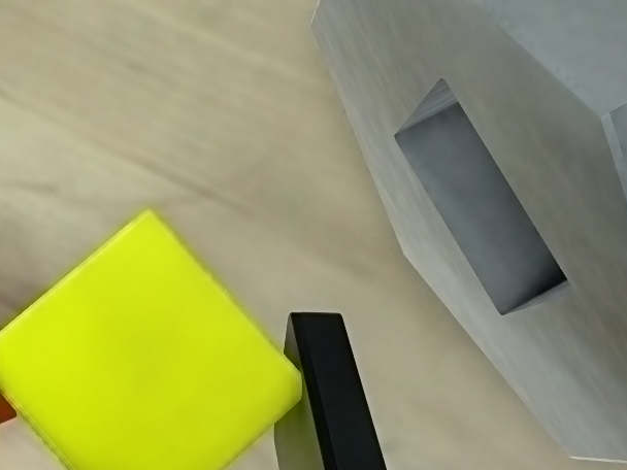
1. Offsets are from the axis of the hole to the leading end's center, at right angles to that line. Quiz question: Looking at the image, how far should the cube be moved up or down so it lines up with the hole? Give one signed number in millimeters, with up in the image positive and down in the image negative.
-3.4 mm
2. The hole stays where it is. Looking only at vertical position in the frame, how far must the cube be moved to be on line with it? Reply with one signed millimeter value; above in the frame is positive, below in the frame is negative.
-3.4 mm
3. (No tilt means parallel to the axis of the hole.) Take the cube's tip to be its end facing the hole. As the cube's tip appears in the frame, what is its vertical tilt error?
Tip tilted up
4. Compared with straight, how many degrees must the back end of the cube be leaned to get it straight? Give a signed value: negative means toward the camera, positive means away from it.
+6°
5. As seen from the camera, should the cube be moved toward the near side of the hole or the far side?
near
